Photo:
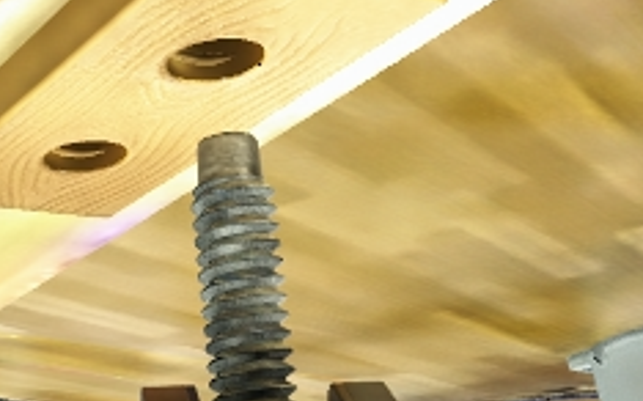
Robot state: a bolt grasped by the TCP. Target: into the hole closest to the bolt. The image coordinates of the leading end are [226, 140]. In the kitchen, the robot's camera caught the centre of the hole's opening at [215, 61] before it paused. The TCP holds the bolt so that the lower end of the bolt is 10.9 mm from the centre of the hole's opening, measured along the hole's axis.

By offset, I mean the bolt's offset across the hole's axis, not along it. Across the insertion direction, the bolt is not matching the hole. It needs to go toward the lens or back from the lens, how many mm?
Toward the lens, 2.1 mm.
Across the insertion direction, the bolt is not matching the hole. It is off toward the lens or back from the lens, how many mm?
Back from the lens, 2.1 mm.
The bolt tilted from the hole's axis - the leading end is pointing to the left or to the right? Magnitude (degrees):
1° right
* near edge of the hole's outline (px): [212, 40]
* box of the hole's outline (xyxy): [166, 39, 265, 82]
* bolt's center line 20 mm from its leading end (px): [241, 281]
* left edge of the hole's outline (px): [166, 69]
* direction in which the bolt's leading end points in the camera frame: [-0.06, -0.96, 0.26]
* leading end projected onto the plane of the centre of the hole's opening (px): [217, 68]
